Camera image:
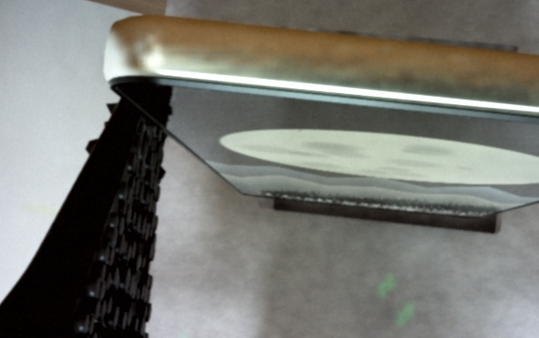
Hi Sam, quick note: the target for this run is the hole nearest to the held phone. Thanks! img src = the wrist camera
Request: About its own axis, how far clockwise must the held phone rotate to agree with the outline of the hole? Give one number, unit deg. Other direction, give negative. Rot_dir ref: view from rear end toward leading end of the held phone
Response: 1
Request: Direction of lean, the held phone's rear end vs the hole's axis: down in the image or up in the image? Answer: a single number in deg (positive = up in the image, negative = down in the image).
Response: 1
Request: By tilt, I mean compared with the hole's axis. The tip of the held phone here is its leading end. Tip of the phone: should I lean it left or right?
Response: Right.
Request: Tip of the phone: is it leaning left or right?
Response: Left.
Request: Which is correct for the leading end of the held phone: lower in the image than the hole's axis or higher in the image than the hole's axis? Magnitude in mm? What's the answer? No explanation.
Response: Higher, 3 mm
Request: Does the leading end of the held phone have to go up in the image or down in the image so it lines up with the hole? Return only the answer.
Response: Down
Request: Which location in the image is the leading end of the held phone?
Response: (360, 195)
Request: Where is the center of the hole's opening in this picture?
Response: (378, 206)
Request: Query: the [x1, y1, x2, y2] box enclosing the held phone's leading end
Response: [249, 171, 470, 218]
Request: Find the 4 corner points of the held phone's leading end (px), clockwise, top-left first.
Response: (252, 171), (470, 194), (468, 218), (249, 196)
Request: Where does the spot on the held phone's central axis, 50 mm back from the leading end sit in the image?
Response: (370, 179)
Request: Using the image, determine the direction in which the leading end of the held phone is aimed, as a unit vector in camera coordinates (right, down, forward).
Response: [-0.04, 0.10, 0.99]
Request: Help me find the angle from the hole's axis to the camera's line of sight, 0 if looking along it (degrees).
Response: 5°
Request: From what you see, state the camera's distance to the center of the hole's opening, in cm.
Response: 25.6 cm
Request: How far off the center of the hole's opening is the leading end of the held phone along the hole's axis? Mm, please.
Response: Unclear when looking along the axis: probably 0 to 14 mm. A side view would settle it.
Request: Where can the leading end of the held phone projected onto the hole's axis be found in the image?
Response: (377, 205)
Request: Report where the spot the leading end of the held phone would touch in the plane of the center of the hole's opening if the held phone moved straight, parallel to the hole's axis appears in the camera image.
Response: (361, 196)
